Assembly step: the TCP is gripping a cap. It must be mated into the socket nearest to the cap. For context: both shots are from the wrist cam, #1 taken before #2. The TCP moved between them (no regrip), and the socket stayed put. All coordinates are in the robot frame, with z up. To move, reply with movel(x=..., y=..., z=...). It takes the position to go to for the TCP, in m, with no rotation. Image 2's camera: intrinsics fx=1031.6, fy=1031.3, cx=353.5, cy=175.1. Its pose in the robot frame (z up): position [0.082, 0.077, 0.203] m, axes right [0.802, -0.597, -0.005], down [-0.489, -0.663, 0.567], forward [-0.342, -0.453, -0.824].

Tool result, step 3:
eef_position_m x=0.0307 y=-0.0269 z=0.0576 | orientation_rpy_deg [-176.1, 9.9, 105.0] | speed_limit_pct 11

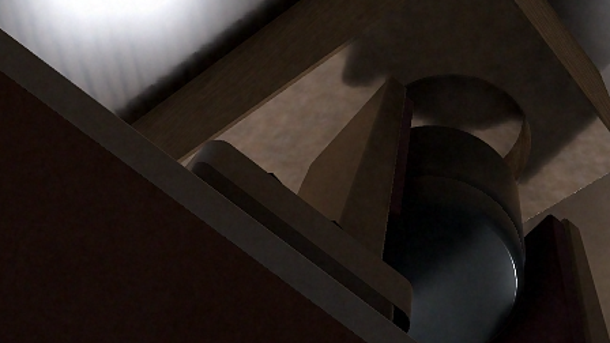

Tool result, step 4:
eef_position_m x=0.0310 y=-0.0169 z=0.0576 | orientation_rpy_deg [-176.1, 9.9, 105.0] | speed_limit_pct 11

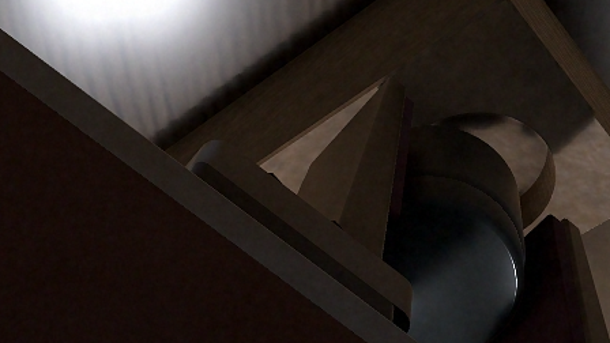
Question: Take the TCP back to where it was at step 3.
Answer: movel(x=0.0307, y=-0.0269, z=0.0576)
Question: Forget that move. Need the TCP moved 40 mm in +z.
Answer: movel(x=0.0310, y=-0.0169, z=0.0976)
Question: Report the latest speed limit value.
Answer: 11%
